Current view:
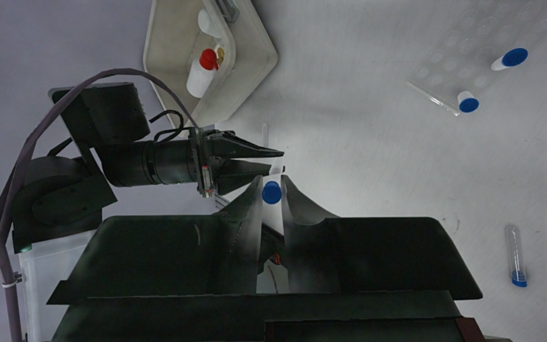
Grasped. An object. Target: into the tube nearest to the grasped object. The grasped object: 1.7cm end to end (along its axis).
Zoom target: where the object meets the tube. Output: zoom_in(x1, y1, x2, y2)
zoom_in(210, 130, 310, 230)
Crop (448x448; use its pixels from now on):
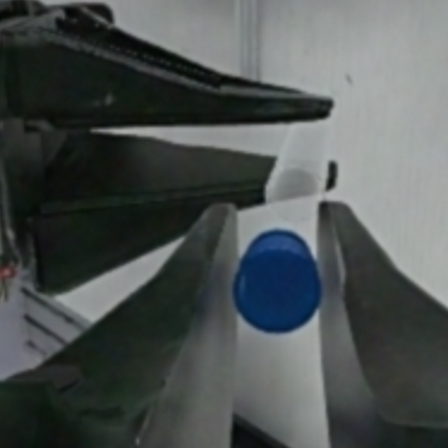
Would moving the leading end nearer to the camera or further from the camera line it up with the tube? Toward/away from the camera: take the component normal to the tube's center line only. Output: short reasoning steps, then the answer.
Leading end at [278, 259], tube at [295, 194]
Gap along the axis ≈ 35.3 mm
Pushed straight in, it lands at [294, 198]
Its miss has a component of 4.3 px further from the camera
Scale that way ≈ 4.73 px/mm
Offset = 4.3 / 4.73 = 0.9 mm
Answer: Nearer
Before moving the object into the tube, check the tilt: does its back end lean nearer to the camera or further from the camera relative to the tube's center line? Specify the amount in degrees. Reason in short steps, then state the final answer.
Leading end at [278, 259]
10 mm back along its center line: [277, 277]
If it were straight, that would be at [272, 282]
The difference has a component of 5.2 px nearer to the camera
At about 6.13 px/mm, that's 5.2 / 6.13 = 0.8 mm
Its back end leans asin(0.8 / 10) = 5° that way, so its leading end points further from the camera
Answer: 5° nearer
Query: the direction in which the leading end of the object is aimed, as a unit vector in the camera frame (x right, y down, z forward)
[0.01, -0.20, 0.98]
